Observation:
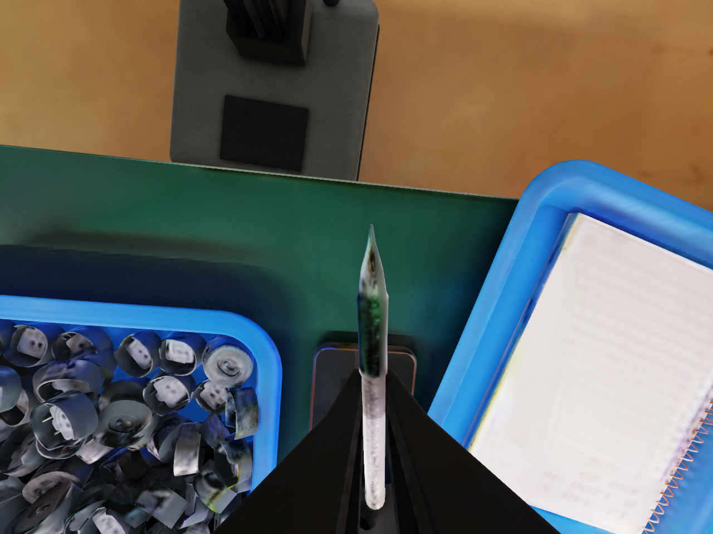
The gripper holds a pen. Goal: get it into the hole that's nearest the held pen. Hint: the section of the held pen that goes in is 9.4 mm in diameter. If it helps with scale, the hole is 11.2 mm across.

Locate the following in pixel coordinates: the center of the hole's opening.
[366, 514]
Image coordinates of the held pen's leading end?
[375, 499]
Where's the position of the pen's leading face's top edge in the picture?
[374, 489]
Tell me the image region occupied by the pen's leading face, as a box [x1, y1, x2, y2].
[365, 489, 384, 511]
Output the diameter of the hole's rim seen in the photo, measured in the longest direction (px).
30 px
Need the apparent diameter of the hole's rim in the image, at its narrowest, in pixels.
23 px
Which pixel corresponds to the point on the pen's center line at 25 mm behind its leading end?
[374, 467]
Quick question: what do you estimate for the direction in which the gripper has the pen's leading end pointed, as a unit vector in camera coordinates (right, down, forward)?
[0.03, 0.90, 0.44]
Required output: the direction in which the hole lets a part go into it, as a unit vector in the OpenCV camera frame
[-0.09, 0.78, 0.62]
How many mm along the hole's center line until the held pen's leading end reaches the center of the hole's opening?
Unclear when looking along the axis: about 0 to 19 mm. A look from the side would help.
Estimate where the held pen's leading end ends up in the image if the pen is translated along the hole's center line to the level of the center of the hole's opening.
[372, 505]
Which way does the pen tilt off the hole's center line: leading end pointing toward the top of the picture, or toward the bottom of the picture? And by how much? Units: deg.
down, 12 degrees
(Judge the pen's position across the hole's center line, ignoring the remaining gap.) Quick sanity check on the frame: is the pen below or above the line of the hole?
Above
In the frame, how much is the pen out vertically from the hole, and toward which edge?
3.5 mm, toward the top edge
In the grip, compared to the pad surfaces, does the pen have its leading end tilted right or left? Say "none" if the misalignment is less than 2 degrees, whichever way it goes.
none
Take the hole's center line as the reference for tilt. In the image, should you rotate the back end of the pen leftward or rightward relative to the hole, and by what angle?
Rightward, 7°
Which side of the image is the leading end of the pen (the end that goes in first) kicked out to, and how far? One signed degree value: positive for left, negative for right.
-7°
